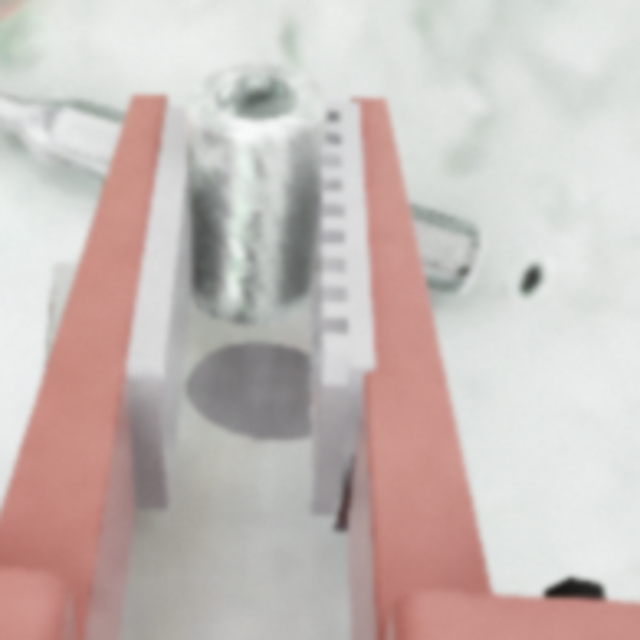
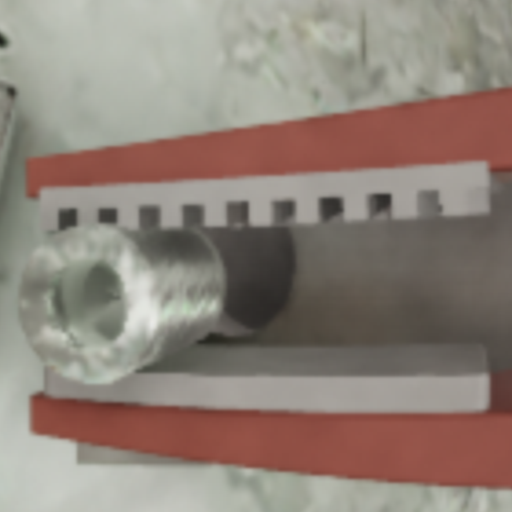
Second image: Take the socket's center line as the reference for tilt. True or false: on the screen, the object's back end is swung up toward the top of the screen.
False
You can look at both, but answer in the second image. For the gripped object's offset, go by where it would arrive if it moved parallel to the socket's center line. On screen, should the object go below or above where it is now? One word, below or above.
above
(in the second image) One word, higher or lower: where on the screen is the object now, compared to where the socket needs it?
lower
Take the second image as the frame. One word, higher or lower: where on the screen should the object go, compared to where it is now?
higher
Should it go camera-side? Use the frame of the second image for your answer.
Yes.
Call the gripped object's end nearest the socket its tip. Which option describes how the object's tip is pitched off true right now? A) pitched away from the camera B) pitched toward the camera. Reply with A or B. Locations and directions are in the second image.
A
